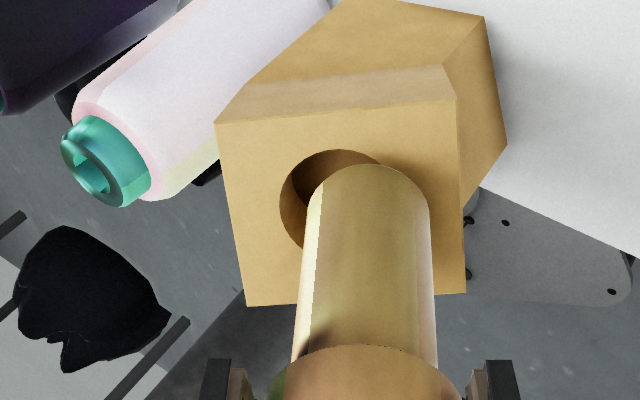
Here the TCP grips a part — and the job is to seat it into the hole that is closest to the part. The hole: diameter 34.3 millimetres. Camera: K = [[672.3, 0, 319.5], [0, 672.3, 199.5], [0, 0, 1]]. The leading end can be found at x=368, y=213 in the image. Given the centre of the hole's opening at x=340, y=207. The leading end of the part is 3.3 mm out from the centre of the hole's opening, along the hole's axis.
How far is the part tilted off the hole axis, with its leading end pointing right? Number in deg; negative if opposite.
-1

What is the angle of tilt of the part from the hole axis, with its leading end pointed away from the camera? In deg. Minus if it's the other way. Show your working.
If it were straight, the part would be seen about 23° from end-on
It's seen about 33° from end-on
Its tail end leans 33 - 23 = 10° away from the camera, so its leading end points towards the camera
=> -10

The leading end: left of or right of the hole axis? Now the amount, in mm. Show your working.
Leading end at x=368, y=213, hole at x=340, y=207
Gap along the axis ≈ 3.3 mm
Pushed straight in, it lands at x=368, y=208
Its miss has a component of 28.1 px right
Scale that way ≈ 3.57 px/mm
Offset = 28.1 / 3.57 = 7.9 mm
=> Right, 7.9 mm
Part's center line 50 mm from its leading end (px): x=364, y=341
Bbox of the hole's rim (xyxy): [279, 149, 401, 261]
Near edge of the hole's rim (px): x=344, y=149
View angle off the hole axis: 23°
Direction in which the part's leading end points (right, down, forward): [0.07, -0.53, 0.85]
